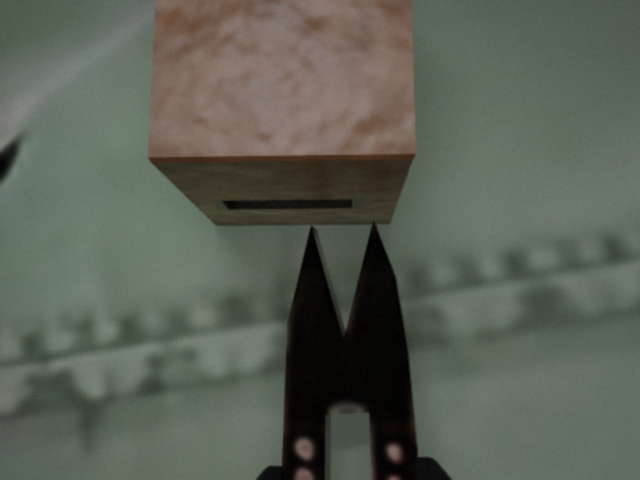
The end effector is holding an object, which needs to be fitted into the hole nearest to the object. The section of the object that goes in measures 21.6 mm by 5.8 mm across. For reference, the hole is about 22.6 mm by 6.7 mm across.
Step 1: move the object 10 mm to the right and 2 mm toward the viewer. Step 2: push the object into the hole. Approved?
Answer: Not yet. That move goes the wrong way. Turn the object 8.2° clockwise, as seen from its tail end. Shift the object 10 mm to the left and 2 mm toward the viewer. Then push it straight in.

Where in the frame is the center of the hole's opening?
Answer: x=288, y=204

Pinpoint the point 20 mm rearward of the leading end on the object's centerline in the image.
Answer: x=346, y=336

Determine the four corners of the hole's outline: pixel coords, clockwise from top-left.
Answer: x=221, y=200, x=352, y=199, x=351, y=208, x=228, y=209

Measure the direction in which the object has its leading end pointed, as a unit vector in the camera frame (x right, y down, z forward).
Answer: [-0.01, -0.99, 0.15]

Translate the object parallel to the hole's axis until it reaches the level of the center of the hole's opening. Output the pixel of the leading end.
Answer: x=344, y=207

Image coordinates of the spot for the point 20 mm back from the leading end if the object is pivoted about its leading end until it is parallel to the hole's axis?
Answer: x=345, y=336

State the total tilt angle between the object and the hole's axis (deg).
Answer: 1.5
